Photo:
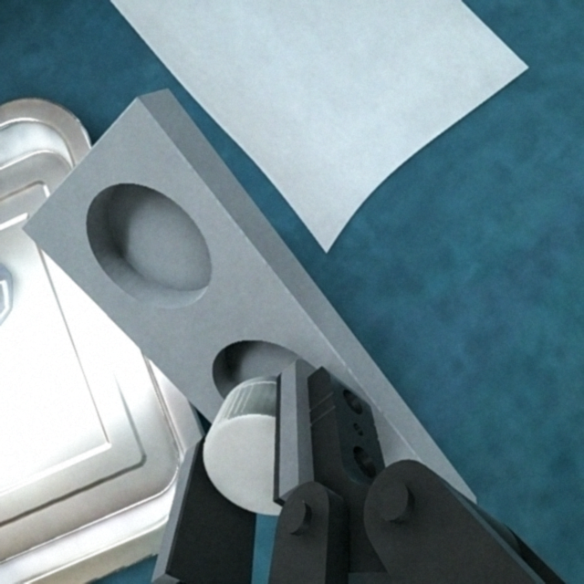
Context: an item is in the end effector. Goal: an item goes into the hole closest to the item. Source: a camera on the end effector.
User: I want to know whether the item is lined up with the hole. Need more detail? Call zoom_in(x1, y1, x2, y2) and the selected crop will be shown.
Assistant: zoom_in(200, 270, 460, 530)
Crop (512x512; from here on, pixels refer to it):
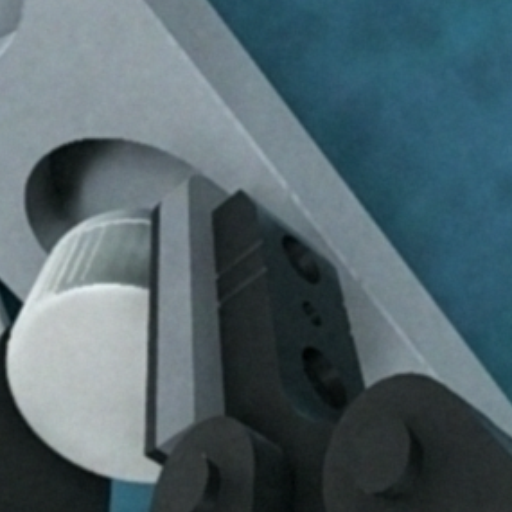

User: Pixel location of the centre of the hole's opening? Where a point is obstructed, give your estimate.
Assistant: (134, 232)

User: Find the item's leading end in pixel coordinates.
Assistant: (151, 306)

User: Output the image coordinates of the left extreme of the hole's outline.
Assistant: (25, 183)

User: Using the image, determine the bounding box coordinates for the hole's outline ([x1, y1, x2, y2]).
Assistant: [24, 137, 251, 314]

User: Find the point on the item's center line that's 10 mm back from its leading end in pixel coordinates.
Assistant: (136, 355)

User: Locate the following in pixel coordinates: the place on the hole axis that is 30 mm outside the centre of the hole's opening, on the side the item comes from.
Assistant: (59, 395)

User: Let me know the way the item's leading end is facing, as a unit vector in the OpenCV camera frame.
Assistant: [0.17, -0.34, 0.93]

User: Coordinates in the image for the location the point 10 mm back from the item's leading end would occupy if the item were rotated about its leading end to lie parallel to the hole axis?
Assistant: (128, 365)

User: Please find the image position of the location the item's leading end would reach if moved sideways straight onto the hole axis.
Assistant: (101, 303)

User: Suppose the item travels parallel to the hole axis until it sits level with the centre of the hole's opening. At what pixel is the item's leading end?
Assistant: (180, 233)

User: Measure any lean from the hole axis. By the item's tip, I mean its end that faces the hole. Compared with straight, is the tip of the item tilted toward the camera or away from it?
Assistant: The tip is tilted 14.5° away from the camera.

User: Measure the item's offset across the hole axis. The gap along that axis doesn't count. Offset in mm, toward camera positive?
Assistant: 4 mm

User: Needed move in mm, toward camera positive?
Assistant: -4 mm

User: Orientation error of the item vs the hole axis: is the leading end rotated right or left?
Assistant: Left

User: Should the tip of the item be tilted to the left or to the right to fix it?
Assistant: The tip should be tilted to the right.
